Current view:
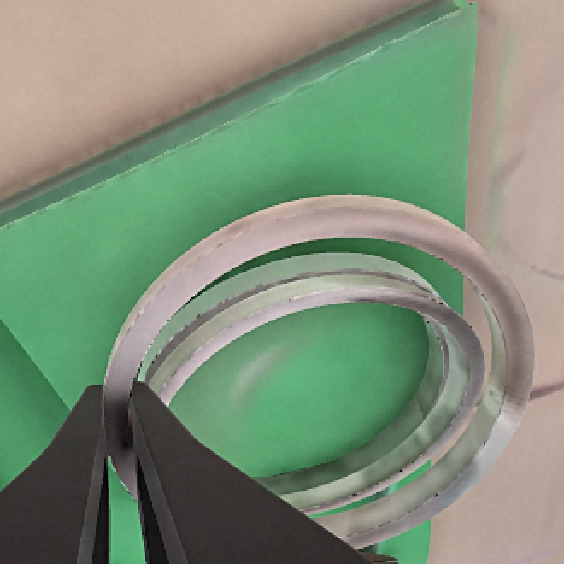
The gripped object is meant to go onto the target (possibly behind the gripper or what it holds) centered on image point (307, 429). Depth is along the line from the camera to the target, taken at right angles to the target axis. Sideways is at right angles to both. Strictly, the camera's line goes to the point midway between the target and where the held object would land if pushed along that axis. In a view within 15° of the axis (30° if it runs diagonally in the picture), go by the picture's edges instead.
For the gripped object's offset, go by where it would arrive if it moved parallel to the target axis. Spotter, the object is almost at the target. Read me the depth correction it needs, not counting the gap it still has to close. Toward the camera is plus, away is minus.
-23 mm
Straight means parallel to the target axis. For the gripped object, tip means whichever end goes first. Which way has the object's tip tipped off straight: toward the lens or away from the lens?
Away from the lens, by 9°.
